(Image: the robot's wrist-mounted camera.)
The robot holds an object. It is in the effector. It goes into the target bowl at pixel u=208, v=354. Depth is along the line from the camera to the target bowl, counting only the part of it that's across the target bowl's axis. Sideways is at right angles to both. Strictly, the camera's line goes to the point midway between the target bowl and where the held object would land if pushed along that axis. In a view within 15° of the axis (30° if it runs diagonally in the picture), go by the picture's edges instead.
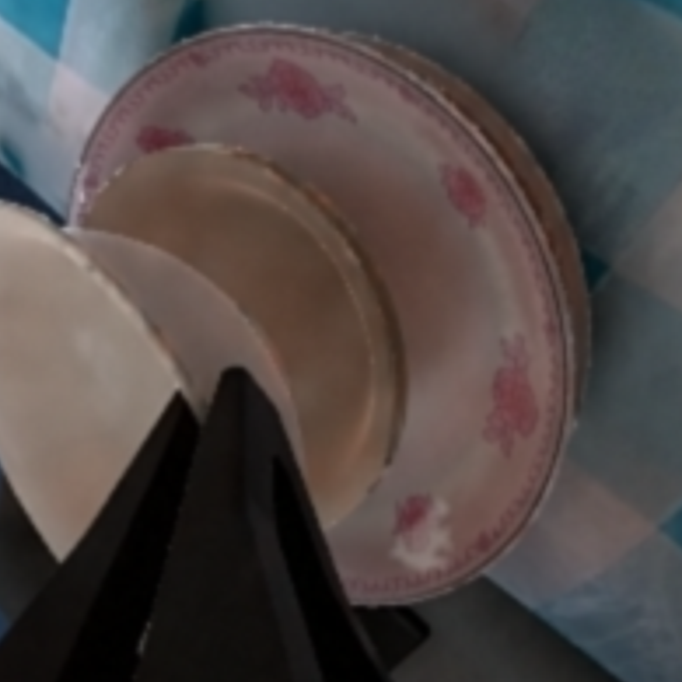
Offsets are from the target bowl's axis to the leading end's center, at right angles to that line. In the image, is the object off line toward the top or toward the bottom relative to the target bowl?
Toward the bottom
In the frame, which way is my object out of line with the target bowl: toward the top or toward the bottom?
bottom
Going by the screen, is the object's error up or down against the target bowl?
The error is down on the screen.
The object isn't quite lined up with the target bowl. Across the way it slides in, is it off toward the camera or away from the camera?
toward
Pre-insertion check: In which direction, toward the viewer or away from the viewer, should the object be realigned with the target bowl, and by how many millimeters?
Away from the viewer, 16.2 mm
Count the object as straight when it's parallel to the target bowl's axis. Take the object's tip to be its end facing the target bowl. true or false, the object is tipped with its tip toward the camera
true
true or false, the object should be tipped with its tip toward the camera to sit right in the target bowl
false
